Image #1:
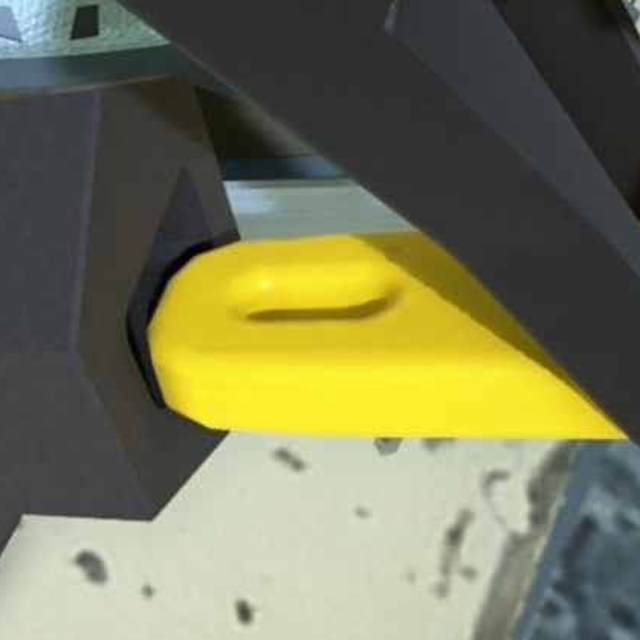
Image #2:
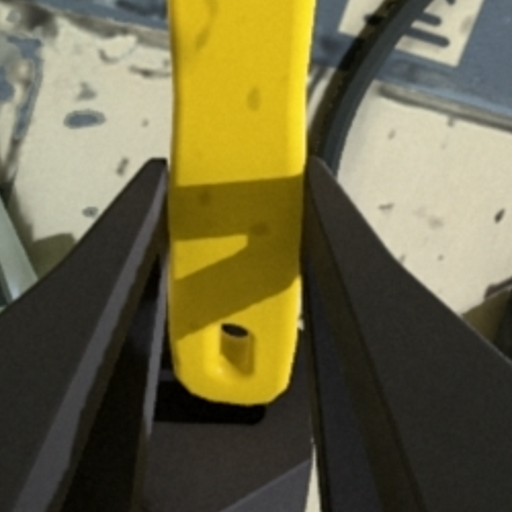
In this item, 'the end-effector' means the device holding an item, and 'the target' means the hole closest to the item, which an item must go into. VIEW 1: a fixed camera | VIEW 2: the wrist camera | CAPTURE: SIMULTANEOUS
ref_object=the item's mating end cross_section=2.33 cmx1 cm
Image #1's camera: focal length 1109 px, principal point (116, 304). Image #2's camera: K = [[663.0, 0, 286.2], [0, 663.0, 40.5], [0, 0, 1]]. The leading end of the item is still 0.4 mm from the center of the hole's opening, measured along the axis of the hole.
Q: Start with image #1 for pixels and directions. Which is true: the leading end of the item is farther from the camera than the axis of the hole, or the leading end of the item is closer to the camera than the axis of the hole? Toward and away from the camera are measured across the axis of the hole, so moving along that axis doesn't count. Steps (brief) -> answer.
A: Image #1: leading end at (163, 331), hole at (174, 284)
Image #2: leading end at (232, 383), hole at (198, 386)
Let g be the gap along the axis, d the offset away from image #1's camera, and s the offset downward in image #1
s ≈ 5.2 mm
In image #1 it looks -1.3 mm out along the axis: 0.93 g + 0.36 d - 0.01 s = -1.3
In image #2 it looks 7.0 mm across the axis (right is positive): -0.62 d + 0.78 s = 7.0
Solving: g = 0.5 mm, d = -4.7 mm
So: Closer
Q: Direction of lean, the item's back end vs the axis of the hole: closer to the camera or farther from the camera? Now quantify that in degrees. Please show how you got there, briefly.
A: Leading end at (163, 331)
20 mm back along its center line: (343, 329)
If it were straight, that would be at (343, 327)
The difference has a component of 0.2 px farther from the camera
At about 2.2 px/mm, that's 0.2 / 2.2 = 0.1 mm
Its back end leans asin(0.1 / 20) = 0° that way
So: 0°
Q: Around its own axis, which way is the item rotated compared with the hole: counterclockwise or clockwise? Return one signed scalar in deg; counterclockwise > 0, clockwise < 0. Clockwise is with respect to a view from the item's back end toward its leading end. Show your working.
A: Across its leading end, its midline runs from (152, 297) to (174, 363)
Matched to the hole, that would run from (151, 300) to (175, 361)
So it's rolled about 5° clockwise
So: -5
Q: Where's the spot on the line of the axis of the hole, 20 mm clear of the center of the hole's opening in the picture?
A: (347, 278)
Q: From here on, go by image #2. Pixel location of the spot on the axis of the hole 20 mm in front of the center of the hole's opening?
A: (197, 326)
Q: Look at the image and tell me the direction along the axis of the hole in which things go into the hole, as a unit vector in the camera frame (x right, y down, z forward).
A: [-0.06, 0.85, 0.53]
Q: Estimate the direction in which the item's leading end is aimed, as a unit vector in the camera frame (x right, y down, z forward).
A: [-0.06, 0.85, 0.52]
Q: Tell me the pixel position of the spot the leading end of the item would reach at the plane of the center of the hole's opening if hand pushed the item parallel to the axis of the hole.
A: (232, 384)
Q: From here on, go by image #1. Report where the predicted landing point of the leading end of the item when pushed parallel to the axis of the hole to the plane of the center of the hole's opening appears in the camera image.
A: (160, 331)
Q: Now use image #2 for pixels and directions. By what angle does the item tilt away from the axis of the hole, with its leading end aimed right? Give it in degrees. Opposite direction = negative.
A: 0
